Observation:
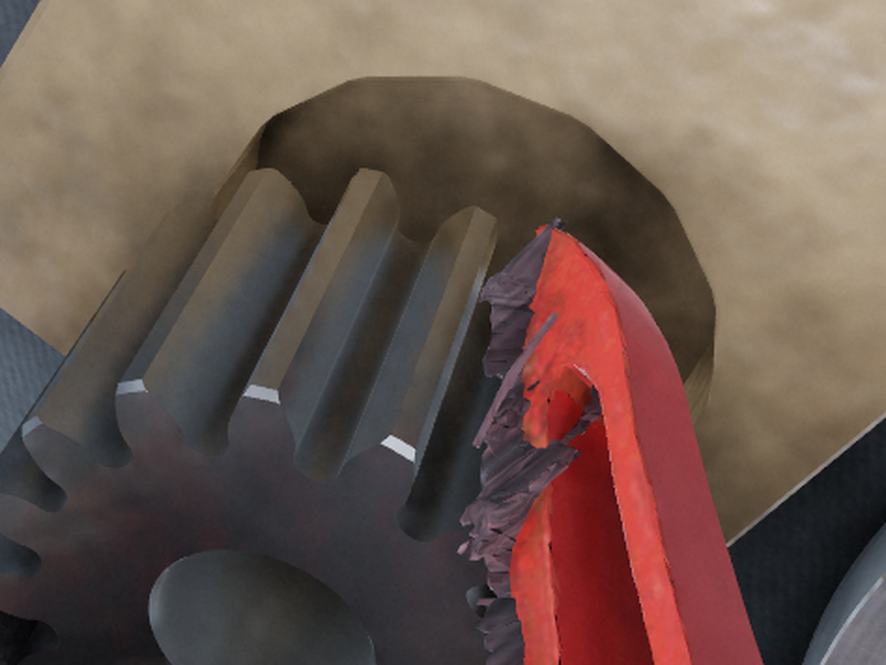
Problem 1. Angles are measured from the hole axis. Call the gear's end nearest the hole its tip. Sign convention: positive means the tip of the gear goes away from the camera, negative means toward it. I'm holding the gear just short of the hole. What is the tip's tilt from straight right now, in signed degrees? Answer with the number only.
-2
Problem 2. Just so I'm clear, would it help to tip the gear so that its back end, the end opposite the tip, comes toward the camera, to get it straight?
Yes
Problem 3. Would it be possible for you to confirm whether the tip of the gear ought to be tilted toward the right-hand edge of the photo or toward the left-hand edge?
It ought to be tilted toward the right-hand edge.
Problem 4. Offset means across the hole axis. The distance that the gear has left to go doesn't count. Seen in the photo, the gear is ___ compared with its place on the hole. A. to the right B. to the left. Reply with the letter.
B
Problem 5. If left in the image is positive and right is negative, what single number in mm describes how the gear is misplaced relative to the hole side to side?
+3.4 mm
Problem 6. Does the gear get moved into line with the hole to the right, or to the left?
right
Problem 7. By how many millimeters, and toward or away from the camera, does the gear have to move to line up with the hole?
3.1 mm toward the camera.
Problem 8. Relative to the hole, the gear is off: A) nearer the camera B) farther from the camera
B
